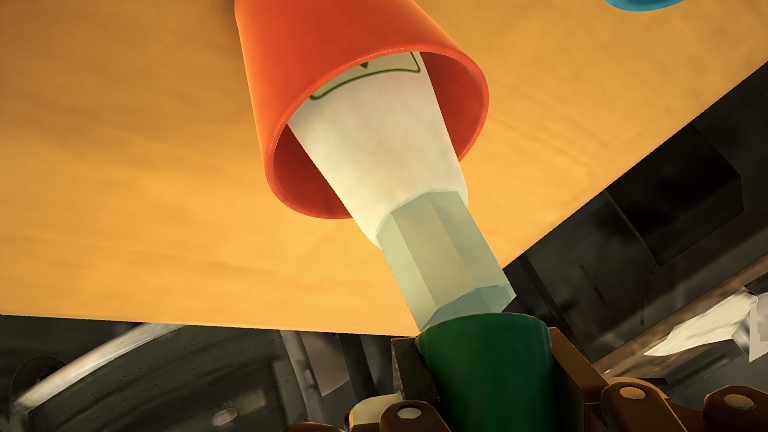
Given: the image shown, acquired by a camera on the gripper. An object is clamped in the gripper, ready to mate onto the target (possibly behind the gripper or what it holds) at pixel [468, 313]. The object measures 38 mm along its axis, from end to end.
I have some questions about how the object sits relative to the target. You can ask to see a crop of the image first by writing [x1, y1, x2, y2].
[370, 152, 650, 432]
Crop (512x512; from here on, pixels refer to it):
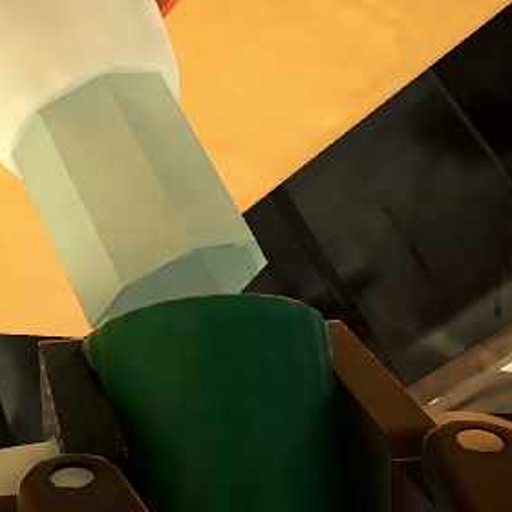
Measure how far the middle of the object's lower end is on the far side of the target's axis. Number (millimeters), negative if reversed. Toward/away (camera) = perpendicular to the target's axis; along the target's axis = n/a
-3.4
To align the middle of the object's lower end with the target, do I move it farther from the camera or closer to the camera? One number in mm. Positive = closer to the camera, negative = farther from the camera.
-3.4
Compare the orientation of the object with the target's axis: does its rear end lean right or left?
left
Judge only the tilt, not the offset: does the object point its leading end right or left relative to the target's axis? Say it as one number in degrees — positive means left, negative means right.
-19
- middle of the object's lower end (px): [201, 330]
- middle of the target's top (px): [180, 295]
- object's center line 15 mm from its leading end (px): [216, 436]
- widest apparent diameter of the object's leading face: 244 px
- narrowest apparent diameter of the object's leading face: 72 px
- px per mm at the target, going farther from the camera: 2.3
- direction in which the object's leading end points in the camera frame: [-0.06, -0.88, 0.48]
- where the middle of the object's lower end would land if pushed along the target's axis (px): [178, 287]
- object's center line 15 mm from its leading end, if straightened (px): [251, 426]
